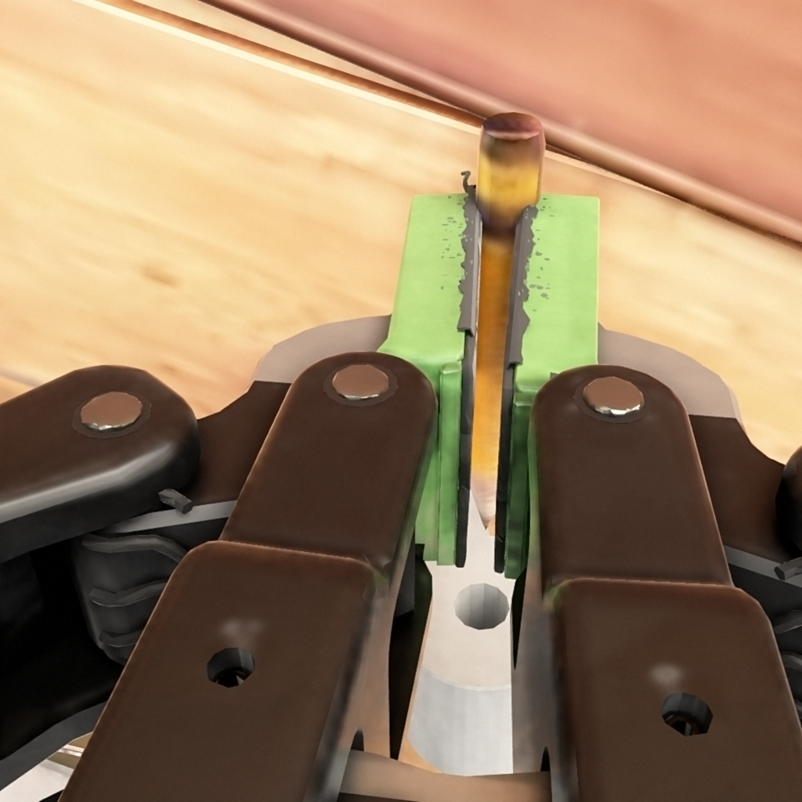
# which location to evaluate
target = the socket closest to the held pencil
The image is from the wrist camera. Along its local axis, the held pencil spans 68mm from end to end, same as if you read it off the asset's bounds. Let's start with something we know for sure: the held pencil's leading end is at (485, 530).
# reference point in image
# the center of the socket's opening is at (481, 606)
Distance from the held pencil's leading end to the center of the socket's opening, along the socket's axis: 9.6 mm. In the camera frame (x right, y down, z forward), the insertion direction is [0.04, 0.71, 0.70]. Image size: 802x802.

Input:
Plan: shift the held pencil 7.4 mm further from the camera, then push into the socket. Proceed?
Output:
Not yet. That move goes the wrong way. Shift the held pencil 7.4 mm nearer to the camera. Then slide it straight in.
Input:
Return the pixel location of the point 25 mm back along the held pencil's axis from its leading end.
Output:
(493, 414)
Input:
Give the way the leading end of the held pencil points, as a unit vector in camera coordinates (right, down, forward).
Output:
[0.02, 0.73, 0.69]
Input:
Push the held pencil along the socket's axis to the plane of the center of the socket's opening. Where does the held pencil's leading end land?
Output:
(484, 567)
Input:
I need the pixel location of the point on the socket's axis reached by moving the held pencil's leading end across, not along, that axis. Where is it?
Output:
(482, 569)
